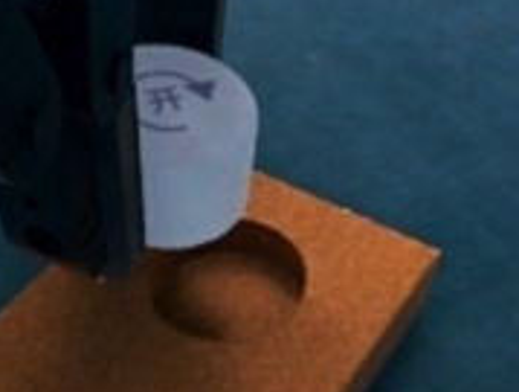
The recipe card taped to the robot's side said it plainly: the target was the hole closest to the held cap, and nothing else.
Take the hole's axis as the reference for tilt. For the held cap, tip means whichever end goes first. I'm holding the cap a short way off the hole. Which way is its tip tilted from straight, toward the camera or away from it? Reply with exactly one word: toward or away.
away
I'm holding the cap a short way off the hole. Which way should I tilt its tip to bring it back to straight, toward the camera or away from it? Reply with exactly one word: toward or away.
toward
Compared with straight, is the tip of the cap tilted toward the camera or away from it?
The tip is tilted 4.4° away from the camera.
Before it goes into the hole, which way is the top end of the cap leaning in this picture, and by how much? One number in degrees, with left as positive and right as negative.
-7.4°
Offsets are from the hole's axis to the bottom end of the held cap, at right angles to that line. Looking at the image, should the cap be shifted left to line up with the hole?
No
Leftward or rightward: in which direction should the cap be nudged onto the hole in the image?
Rightward
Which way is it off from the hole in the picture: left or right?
Left
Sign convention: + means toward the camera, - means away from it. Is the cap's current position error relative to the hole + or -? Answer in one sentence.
The error is -.
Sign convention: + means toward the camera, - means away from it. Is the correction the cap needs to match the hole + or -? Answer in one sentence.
The correction is +.
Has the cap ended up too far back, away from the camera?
Yes
